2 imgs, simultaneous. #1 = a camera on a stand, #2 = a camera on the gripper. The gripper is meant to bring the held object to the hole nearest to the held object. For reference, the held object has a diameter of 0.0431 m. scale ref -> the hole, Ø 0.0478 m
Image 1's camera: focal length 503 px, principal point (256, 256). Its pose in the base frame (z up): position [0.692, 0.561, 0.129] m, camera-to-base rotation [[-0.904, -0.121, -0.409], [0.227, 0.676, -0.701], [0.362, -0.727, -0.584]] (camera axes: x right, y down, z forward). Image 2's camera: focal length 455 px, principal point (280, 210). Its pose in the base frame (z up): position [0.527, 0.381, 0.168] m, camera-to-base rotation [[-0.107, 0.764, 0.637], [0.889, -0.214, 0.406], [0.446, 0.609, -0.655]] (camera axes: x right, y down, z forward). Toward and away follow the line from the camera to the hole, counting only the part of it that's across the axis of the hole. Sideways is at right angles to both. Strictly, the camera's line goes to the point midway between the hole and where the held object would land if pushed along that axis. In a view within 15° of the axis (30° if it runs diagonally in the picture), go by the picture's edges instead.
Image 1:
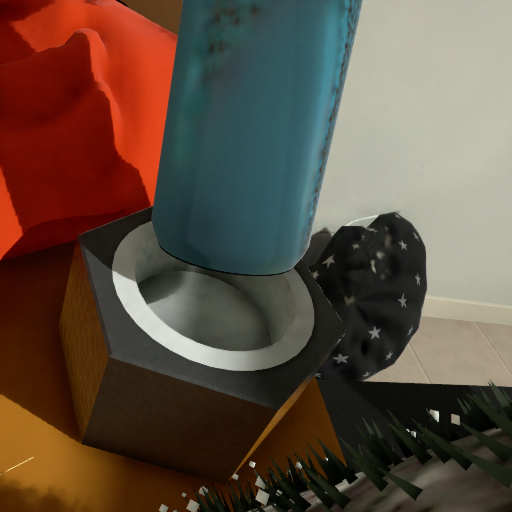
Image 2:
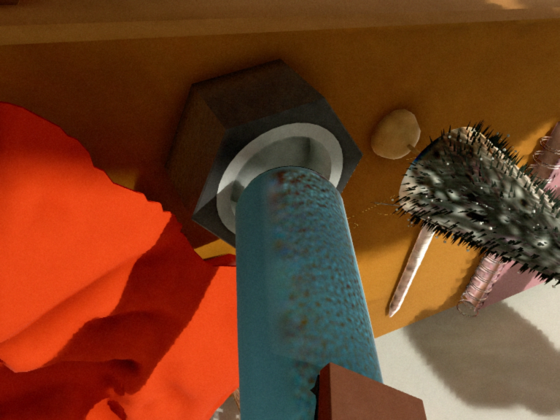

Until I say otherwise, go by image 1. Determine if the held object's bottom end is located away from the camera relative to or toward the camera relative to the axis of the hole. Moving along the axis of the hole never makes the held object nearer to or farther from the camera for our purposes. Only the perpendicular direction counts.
Away

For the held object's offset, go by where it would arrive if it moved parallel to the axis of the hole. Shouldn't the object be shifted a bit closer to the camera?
Yes

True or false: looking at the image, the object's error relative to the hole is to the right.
False

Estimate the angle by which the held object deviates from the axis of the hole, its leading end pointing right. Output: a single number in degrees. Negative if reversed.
13

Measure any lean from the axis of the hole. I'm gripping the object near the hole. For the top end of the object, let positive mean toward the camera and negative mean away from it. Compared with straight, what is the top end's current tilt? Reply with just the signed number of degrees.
-18

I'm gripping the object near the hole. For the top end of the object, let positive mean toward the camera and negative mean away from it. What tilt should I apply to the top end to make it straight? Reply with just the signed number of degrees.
18
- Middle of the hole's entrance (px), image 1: (219, 283)
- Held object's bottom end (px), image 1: (227, 251)
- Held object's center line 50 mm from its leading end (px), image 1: (261, 61)
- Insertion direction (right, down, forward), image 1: [-0.36, 0.73, 0.58]
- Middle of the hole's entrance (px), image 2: (282, 185)
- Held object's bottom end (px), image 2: (287, 201)
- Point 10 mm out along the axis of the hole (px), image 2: (293, 199)
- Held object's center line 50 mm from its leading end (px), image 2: (300, 305)
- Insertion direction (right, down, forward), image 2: [-0.45, -0.61, 0.66]
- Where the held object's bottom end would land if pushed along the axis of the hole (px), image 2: (277, 187)
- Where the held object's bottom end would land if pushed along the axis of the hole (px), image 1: (215, 276)

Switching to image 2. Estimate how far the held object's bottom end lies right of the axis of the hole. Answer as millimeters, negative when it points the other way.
-2.5

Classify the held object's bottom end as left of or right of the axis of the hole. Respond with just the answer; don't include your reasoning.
Left
